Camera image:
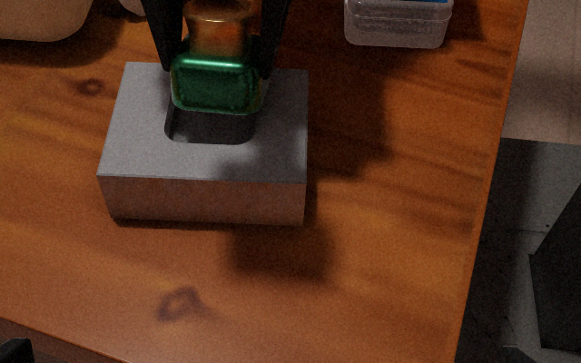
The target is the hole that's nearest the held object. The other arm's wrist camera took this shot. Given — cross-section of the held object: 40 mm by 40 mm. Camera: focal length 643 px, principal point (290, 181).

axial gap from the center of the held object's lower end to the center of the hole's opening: 8.4 mm
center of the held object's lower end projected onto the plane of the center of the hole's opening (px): (223, 107)
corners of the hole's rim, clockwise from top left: (174, 76), (259, 80), (253, 146), (161, 141)
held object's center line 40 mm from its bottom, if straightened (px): (217, 25)

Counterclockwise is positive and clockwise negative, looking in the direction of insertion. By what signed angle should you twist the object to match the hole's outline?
+6°

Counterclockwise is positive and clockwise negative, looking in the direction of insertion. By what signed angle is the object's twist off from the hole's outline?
-6°

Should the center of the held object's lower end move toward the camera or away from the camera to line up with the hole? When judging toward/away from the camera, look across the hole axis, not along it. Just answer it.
toward

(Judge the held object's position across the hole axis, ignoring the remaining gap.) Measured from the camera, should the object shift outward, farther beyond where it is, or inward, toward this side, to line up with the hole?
Inward
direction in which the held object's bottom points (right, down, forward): [-0.04, 0.82, 0.57]
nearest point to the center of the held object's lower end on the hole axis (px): (211, 97)
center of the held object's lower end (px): (222, 94)

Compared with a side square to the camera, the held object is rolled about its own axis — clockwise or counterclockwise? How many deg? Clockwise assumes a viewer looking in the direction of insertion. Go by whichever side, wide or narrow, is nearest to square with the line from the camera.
clockwise, 13°
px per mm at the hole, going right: 2.2

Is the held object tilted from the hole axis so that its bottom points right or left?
left

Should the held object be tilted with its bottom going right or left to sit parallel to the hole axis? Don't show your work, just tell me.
right
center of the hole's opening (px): (212, 109)

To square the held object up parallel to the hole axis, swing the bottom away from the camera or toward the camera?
away
